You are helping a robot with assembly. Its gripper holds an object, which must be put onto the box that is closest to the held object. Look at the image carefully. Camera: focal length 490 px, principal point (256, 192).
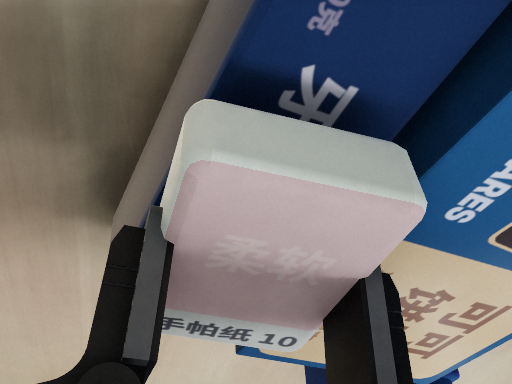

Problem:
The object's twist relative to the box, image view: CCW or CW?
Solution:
CCW

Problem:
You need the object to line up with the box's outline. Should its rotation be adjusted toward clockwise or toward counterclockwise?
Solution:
It should be adjusted toward clockwise.

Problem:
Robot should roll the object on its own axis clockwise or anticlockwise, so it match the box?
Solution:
clockwise
